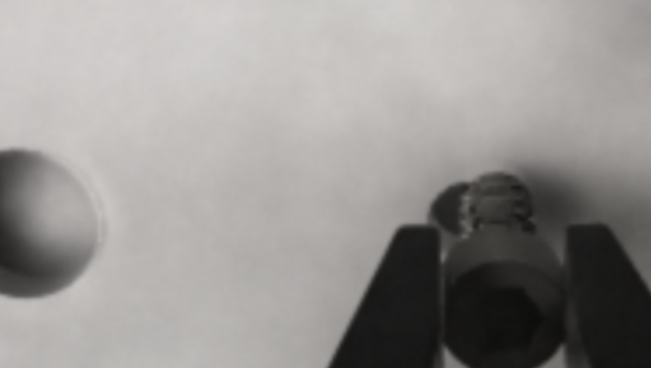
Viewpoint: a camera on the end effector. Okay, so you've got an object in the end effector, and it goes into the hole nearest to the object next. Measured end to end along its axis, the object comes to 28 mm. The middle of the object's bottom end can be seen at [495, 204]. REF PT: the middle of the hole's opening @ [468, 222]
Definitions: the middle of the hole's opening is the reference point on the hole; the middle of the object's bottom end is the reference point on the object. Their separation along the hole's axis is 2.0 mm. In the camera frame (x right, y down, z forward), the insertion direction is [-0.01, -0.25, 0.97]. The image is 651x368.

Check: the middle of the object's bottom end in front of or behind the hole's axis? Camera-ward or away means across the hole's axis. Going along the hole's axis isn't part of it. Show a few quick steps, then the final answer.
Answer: Leading end at [495, 204], hole at [468, 222]
Gap along the axis ≈ 2.0 mm
Pushed straight in, it lands at [494, 199]
Its miss has a component of 20.1 px toward the viewer
Scale that way ≈ 8.61 px/mm
Offset = 20.1 / 8.61 = 2.3 mm
Answer: in front
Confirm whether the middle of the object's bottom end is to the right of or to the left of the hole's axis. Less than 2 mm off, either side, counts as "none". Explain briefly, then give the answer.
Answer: Leading end at [495, 204], hole at [468, 222]
Gap along the axis ≈ 2.0 mm
Pushed straight in, it lands at [494, 199]
Its miss has a component of 27.9 px to the right
Scale that way ≈ 8.93 px/mm
Offset = 27.9 / 8.93 = 3.1 mm
Answer: right
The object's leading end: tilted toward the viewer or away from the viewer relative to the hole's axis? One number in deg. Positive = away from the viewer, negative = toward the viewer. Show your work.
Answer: If it were straight, the object would be seen about 16° from end-on
It's seen about 23° from end-on
Its rear end leans 23 - 16 = 7° away from the viewer, so its leading end points toward the viewer
Answer: -7
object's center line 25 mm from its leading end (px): [503, 304]
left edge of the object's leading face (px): [458, 207]
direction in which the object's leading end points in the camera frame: [-0.02, -0.37, 0.93]
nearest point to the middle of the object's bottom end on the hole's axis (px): [468, 226]
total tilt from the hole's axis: 7 deg
